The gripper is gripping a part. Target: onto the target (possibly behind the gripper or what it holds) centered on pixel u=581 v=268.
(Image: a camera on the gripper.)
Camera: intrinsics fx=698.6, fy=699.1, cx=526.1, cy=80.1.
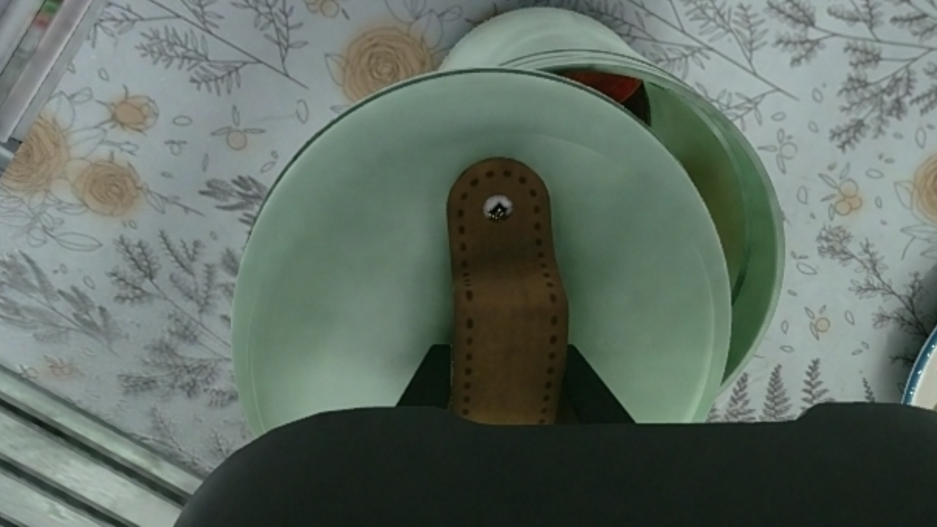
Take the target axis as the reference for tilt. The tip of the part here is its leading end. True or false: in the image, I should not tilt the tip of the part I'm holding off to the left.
True
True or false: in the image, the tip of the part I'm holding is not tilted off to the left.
False
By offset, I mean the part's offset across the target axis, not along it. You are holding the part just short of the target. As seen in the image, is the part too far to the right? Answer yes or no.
No
